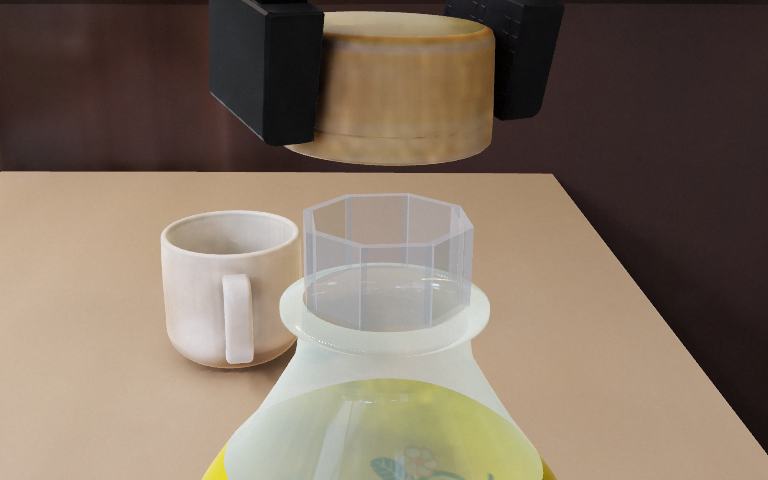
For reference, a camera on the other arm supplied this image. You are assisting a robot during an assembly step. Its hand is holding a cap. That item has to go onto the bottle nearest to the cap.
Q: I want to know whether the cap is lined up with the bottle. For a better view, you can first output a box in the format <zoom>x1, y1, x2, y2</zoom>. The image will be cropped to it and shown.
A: <zoom>220, 0, 620, 400</zoom>
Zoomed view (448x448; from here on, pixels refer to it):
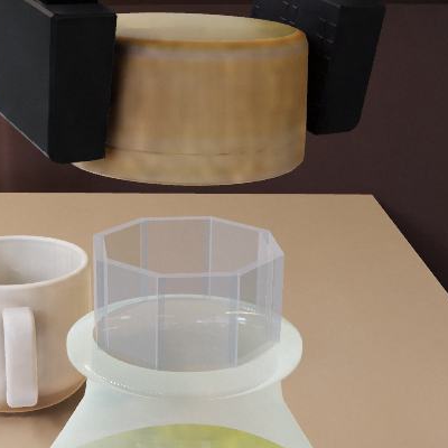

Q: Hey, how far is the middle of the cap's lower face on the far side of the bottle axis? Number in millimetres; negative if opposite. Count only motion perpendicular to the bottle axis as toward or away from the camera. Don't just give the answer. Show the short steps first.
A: Leading end at (181, 153), bottle at (186, 243)
Gap along the axis ≈ 11.7 mm
Pushed straight on, it lands at (180, 239)
Its miss has a component of 4.1 px away from the camera
Scale that way ≈ 2.42 px/mm
Offset = 4.1 / 2.42 = 1.7 mm
=> 1.7

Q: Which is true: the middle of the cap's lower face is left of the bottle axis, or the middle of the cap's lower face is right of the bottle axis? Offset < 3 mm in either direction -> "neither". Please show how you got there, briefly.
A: Leading end at (181, 153), bottle at (186, 243)
Gap along the axis ≈ 11.7 mm
Pushed straight on, it lands at (180, 239)
Its miss has a component of 6.7 px left
Scale that way ≈ 7.53 px/mm
Offset = 6.7 / 7.53 = 0.9 mm
=> neither

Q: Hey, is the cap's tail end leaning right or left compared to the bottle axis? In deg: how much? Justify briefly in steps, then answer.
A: Leading end at (181, 153)
10 mm back along its center line: (184, 76)
If it were straight, that would be at (182, 76)
The difference has a component of 1.3 px right
At about 7.92 px/mm, that's 1.3 / 7.92 = 0.2 mm
Its tail end leans asin(0.2 / 10) = 1° that way, so its leading end points left
=> 1 degree right
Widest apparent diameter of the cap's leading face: 243 px
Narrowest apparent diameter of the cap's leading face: 59 px
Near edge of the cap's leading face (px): (180, 186)
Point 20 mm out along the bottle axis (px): (189, 92)
